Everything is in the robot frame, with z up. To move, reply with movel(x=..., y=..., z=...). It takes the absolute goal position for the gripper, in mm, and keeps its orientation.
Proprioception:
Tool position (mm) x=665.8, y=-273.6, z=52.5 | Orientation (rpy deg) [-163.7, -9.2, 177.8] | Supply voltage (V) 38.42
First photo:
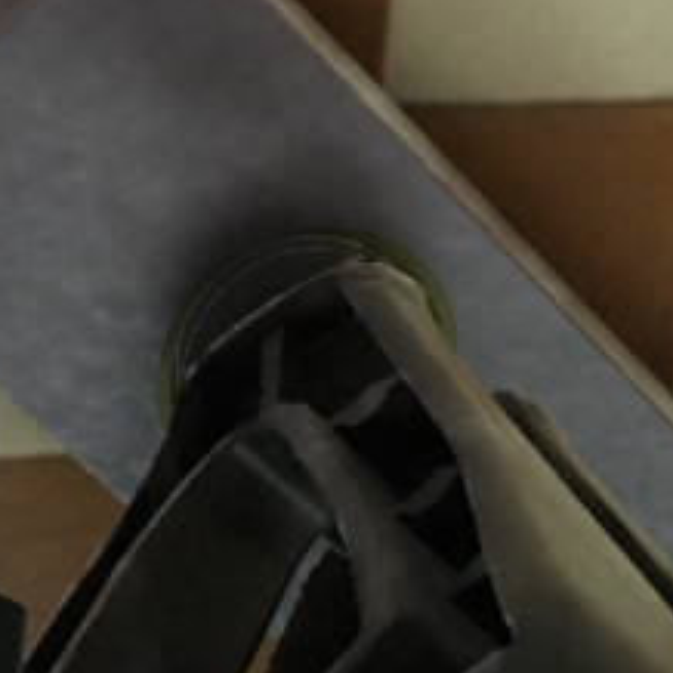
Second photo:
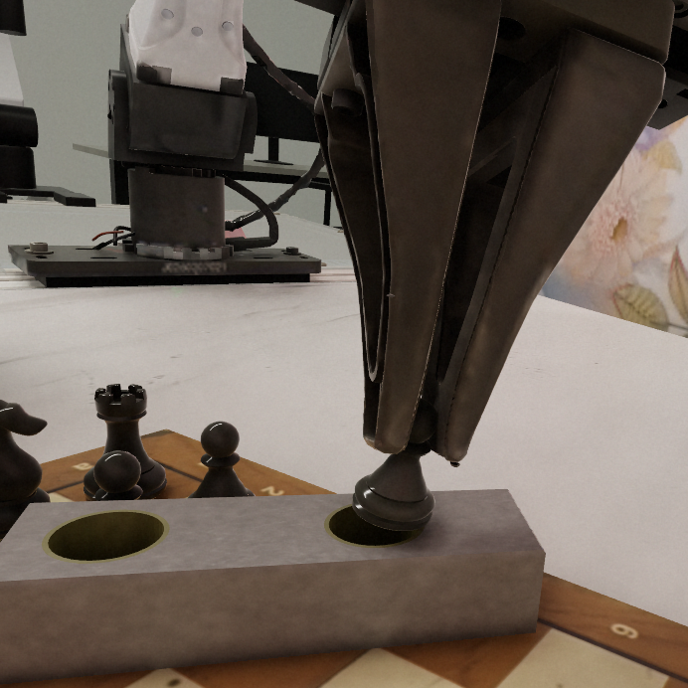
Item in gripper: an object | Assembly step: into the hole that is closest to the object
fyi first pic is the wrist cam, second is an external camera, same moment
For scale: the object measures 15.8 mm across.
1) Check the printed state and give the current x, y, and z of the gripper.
x=665.8, y=-273.6, z=52.5

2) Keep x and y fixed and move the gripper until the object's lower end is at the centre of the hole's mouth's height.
movel(x=665.8, y=-273.6, z=49.5)
